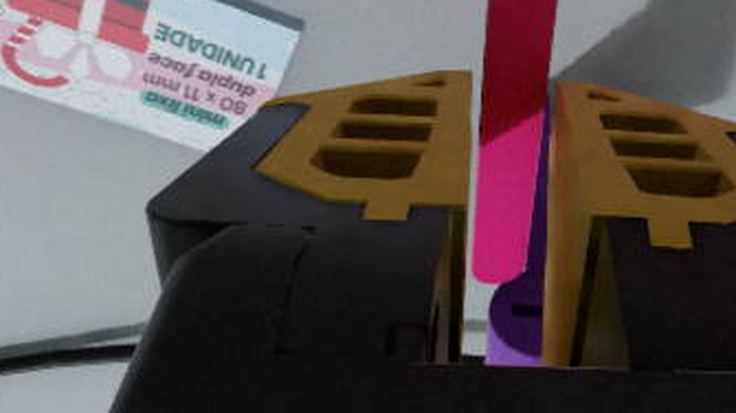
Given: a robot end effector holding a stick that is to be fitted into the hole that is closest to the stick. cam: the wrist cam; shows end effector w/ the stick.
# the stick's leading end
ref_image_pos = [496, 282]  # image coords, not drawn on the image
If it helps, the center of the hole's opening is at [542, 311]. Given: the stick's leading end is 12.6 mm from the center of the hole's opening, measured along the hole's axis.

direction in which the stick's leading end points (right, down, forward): [-0.08, 0.80, 0.59]
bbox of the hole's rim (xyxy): [511, 303, 572, 318]
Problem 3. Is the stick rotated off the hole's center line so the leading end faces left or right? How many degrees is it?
left, 0.5°
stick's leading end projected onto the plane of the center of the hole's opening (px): [493, 323]
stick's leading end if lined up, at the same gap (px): [547, 270]
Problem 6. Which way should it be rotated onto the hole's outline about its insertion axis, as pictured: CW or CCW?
CW
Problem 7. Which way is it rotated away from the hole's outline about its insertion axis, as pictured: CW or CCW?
CCW
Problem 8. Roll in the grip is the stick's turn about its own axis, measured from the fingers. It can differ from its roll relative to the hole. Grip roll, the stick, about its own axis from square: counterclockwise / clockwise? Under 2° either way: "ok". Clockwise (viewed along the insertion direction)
counterclockwise
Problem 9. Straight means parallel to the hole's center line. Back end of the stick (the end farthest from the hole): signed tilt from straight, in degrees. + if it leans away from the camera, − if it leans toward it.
1.8°
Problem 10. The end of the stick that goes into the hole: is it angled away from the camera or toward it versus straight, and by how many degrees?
Toward the camera, 1.8°
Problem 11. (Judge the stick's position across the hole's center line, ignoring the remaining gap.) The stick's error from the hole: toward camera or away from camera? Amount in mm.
Toward camera, 4 mm.
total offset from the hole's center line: 10 mm
